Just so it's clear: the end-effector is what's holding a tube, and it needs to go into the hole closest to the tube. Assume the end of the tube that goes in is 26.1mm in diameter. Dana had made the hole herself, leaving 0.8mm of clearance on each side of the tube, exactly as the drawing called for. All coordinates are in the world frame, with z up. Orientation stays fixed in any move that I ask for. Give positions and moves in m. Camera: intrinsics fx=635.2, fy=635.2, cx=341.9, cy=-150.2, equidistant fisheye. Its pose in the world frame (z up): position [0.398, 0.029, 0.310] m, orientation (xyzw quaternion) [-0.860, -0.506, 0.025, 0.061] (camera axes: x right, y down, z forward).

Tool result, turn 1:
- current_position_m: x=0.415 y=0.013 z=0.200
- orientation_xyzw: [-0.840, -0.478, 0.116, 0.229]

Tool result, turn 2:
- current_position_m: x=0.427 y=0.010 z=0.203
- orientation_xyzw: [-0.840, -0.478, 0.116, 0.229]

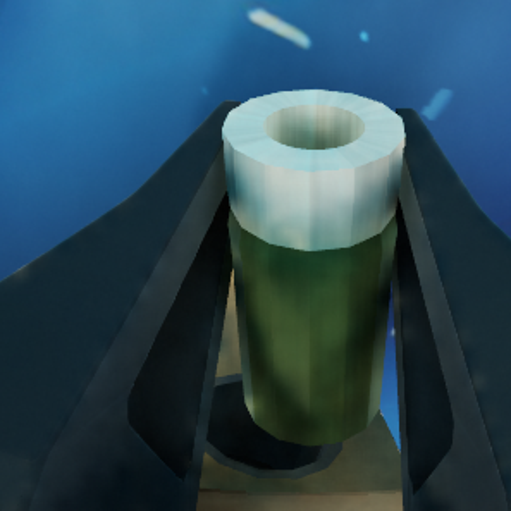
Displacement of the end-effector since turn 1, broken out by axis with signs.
x=0.012 y=-0.003 z=0.003
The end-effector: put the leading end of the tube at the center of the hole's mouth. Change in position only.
x=0.002 y=-0.012 z=0.000
